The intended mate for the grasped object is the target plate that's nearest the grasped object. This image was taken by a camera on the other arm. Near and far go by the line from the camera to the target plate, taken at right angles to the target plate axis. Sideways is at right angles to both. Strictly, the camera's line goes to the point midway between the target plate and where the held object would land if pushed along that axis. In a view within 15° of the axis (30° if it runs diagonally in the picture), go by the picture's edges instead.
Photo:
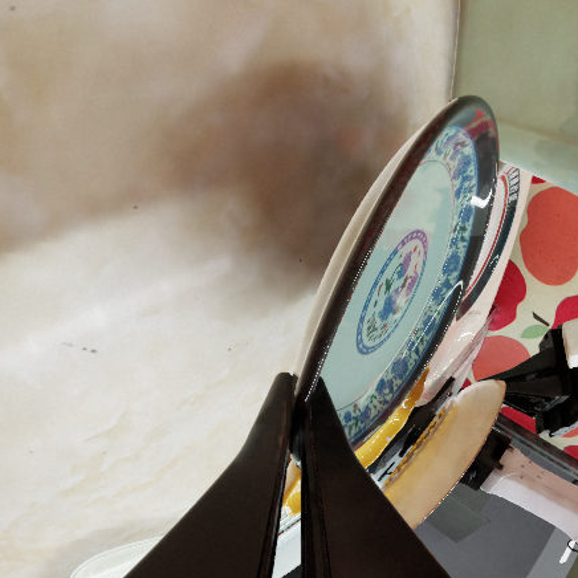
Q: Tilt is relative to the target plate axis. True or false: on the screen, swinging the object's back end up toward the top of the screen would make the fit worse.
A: True
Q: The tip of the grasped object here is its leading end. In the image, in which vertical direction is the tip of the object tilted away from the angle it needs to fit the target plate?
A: Down
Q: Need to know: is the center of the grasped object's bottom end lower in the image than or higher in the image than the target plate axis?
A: Higher
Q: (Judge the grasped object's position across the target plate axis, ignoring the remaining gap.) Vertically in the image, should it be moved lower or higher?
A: Lower
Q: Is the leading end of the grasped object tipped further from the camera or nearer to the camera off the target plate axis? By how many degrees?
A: 9 deg nearer
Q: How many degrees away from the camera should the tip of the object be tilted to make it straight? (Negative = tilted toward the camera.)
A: 9°
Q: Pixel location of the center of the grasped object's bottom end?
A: (416, 445)
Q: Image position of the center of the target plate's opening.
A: (365, 444)
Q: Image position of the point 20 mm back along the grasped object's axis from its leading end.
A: (434, 457)
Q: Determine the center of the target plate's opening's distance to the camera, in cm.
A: 36.7 cm
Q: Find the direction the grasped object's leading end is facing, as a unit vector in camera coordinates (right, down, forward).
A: [-0.71, -0.42, 0.57]
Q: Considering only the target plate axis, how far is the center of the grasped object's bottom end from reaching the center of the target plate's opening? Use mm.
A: 41 mm
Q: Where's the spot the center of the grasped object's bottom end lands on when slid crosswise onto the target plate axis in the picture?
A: (397, 469)
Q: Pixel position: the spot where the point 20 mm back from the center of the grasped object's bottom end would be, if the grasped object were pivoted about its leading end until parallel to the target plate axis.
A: (433, 457)
